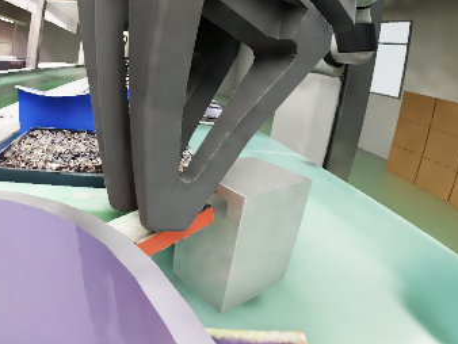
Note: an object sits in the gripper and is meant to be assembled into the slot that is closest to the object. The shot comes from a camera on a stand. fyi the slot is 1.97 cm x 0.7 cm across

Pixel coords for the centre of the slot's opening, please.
(206, 199)
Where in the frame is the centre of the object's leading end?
(195, 206)
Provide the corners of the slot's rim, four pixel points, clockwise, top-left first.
(190, 179), (228, 201), (225, 220), (188, 197)
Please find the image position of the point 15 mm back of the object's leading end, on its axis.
(159, 223)
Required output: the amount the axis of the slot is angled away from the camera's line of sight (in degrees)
51
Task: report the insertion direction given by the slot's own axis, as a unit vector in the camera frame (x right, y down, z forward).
[0.72, -0.08, 0.69]
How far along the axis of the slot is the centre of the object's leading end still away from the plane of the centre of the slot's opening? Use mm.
3.4 mm
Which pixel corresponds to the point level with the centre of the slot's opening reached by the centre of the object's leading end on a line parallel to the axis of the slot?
(202, 204)
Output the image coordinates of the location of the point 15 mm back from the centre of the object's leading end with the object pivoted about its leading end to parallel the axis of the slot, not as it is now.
(157, 214)
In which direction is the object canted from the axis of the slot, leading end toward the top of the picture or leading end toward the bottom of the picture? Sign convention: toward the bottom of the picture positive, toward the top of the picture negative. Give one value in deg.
-11
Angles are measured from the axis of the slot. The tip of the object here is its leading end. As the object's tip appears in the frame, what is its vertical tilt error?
Tip tilted up
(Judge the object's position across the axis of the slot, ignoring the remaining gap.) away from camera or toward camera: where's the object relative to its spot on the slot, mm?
away from camera, 2.9 mm
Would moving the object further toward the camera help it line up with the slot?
Yes
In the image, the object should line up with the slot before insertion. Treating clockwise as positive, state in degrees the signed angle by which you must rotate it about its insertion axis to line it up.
+10°
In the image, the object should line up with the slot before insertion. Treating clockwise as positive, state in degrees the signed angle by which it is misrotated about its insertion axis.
-10°
